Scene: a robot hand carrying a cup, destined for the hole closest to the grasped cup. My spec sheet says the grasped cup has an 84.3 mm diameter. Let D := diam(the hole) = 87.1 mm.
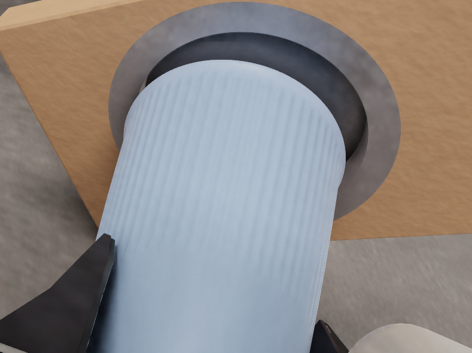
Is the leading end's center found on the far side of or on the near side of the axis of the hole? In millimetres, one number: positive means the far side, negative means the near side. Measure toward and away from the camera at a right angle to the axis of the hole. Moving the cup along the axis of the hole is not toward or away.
+8.3

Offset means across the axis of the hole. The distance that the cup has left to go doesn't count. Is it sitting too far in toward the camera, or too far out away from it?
Too far out away from it

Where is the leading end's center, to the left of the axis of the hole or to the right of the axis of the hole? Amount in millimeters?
4.4 mm left

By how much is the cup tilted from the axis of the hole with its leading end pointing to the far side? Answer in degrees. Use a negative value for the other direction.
+0.8

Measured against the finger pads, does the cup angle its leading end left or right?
Right

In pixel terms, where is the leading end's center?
(231, 154)

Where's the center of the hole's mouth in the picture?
(247, 135)

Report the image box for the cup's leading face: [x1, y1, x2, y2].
[124, 58, 345, 231]

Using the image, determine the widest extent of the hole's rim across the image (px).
235

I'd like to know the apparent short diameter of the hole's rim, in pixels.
181

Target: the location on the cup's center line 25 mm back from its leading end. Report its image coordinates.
(221, 199)

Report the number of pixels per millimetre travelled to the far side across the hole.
2.1

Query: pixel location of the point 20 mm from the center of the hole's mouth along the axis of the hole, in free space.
(240, 170)

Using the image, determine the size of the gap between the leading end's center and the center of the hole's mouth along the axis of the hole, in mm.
3.2

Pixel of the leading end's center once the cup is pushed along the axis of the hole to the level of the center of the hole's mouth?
(232, 148)
